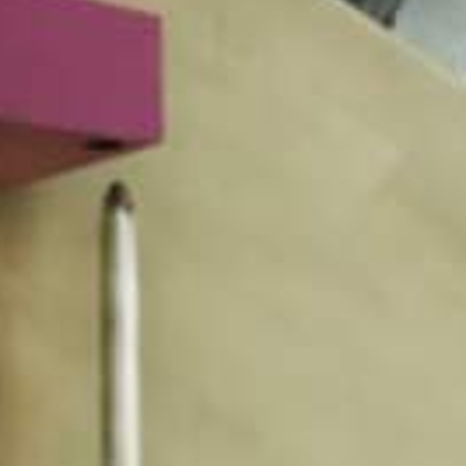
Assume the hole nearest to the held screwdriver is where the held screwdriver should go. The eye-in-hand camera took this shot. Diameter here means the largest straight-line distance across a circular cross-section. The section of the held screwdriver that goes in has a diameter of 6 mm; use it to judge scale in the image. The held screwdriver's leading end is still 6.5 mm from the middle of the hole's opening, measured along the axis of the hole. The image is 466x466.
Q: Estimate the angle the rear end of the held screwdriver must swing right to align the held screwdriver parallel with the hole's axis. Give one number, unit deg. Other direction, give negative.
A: 0
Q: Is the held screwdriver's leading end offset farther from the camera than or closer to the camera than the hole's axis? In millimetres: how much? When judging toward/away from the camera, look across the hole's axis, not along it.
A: Unclear from this view: probably between 7.0 mm closer and 5.0 mm farther. I'd look again from closer, or from another side.
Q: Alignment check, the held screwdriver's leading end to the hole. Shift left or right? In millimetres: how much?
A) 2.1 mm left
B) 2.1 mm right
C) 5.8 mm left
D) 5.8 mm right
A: A
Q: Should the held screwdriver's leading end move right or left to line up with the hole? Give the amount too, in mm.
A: 2.1 mm left
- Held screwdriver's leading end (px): (117, 181)
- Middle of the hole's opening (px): (104, 145)
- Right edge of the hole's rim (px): (125, 145)
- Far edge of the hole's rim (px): (104, 149)
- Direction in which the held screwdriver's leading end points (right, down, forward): [-0.01, -1.00, 0.09]
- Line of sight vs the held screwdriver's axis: 80°
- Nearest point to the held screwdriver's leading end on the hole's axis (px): (104, 184)
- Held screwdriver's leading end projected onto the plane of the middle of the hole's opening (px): (117, 142)
